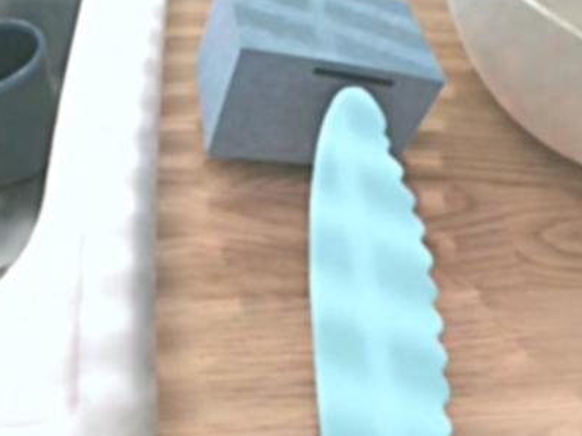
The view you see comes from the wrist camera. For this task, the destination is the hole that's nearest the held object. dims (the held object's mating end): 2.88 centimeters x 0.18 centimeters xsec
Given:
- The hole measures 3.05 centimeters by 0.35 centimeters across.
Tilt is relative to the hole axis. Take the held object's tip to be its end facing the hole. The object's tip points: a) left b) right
b
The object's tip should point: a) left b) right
a
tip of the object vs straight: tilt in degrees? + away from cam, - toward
-2°
